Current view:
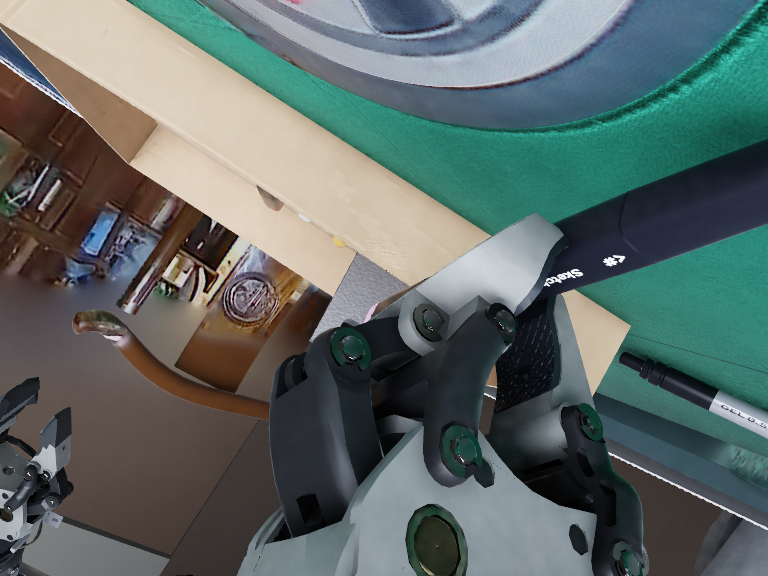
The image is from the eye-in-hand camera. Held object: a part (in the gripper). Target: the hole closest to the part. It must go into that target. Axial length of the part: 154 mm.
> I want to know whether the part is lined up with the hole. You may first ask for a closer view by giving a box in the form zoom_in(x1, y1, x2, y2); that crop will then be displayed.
zoom_in(290, 260, 400, 370)
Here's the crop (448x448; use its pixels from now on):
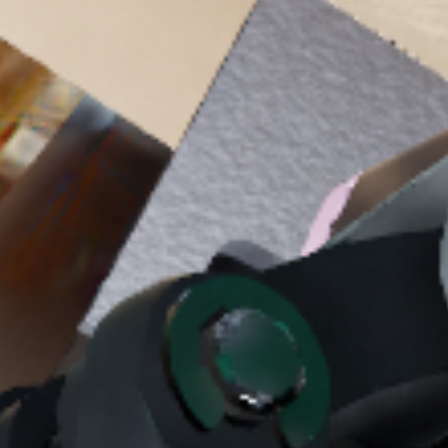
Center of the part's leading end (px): [361, 261]
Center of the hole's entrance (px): [249, 304]
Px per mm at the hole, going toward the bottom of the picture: 7.1
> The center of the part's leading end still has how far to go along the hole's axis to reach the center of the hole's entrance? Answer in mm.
Hard to tell when looking along the axis: about 109 to 146 mm. A side view would help.
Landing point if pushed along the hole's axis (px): [255, 304]
